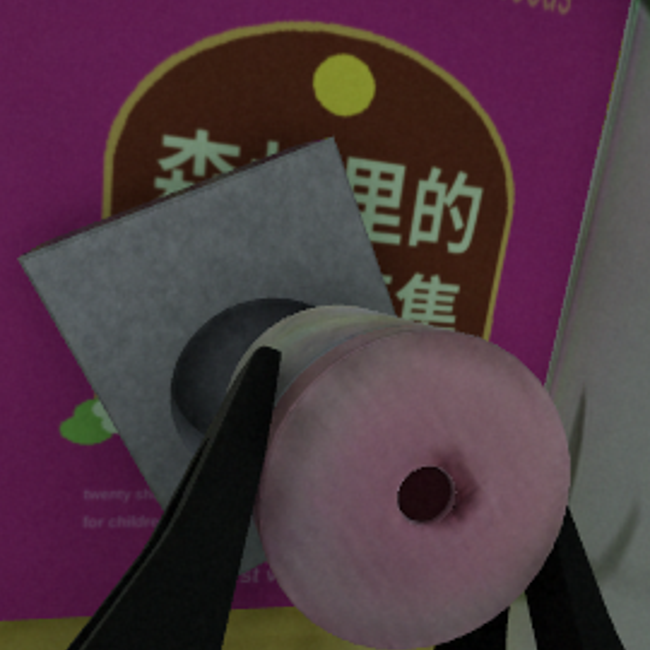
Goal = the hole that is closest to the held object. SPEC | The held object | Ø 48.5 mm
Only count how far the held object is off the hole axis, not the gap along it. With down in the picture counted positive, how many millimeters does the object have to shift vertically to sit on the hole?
2 mm

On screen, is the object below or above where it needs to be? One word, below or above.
above

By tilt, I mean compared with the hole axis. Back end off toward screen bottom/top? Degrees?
Toward screen top, 7°

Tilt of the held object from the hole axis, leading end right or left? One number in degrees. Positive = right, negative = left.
1
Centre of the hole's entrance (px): (273, 395)
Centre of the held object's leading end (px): (335, 415)
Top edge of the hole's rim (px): (267, 297)
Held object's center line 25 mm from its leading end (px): (367, 443)
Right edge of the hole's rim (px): (367, 385)
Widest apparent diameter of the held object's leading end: 221 px
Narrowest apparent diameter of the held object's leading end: 209 px
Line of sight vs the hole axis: 20 degrees
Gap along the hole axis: 25 mm
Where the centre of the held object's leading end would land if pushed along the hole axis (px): (310, 383)
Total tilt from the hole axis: 8 degrees
